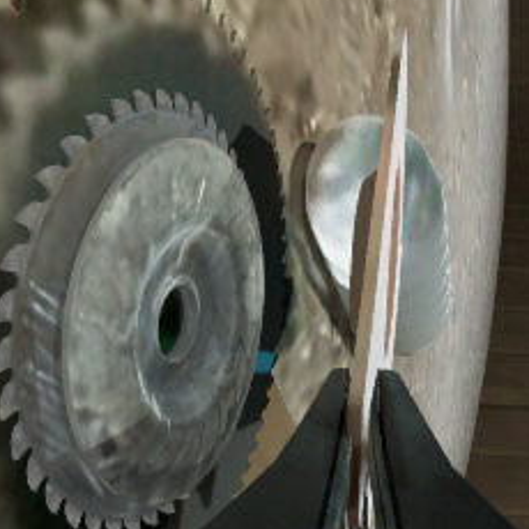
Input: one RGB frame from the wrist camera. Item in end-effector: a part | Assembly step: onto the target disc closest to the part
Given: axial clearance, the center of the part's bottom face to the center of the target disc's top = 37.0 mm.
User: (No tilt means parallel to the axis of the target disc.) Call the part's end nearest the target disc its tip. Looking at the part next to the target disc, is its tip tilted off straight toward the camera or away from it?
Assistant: Its tip is tilted off toward the camera.

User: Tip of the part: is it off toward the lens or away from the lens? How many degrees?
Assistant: Toward the lens, 7°

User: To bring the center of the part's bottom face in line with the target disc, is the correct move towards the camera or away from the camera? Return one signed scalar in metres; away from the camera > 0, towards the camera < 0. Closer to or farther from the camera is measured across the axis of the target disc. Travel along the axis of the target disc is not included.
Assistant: -0.0134

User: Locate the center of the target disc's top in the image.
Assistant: [194, 315]

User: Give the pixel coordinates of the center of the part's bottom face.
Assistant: [359, 256]

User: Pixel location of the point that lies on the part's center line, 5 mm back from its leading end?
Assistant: [379, 257]

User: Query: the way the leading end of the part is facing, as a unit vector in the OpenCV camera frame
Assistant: [-0.99, -0.06, 0.11]

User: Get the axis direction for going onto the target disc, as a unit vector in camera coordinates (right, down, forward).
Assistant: [-0.97, -0.04, 0.24]

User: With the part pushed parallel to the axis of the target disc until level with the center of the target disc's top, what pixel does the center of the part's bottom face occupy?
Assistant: [226, 245]

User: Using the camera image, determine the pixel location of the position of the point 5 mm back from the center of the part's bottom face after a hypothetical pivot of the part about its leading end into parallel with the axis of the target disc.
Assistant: [379, 257]
